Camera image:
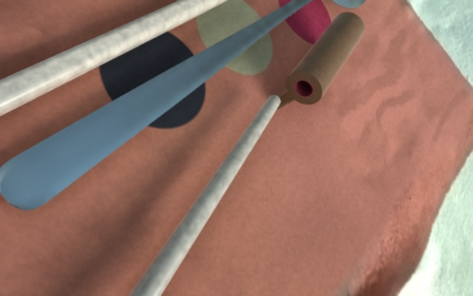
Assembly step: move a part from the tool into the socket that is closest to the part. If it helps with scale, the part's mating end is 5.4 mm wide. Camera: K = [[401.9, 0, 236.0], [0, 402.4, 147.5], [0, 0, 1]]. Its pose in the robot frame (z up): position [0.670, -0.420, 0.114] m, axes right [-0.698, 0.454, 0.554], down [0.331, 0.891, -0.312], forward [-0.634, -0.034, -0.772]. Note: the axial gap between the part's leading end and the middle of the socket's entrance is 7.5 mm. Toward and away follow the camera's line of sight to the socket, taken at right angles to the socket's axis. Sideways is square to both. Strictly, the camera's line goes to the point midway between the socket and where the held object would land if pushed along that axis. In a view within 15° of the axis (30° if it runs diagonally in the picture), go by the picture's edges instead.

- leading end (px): (275,98)
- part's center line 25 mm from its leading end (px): (245,144)
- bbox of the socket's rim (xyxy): [295, 80, 312, 96]
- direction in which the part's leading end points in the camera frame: [0.45, -0.66, 0.60]
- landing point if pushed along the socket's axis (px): (284,87)

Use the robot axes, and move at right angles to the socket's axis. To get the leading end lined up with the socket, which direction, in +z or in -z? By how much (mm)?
7 mm +z

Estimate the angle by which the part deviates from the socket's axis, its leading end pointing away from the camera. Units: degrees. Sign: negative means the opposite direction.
0

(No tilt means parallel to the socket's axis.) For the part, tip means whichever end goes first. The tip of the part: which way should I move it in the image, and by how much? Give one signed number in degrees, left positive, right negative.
-3°

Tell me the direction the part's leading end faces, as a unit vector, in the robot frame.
[-0.91, -0.40, -0.01]

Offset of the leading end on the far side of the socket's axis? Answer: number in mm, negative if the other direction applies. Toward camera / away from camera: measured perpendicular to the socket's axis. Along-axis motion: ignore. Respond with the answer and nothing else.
5

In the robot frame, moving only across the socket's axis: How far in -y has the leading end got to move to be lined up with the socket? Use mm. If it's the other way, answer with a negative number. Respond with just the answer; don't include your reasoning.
-4
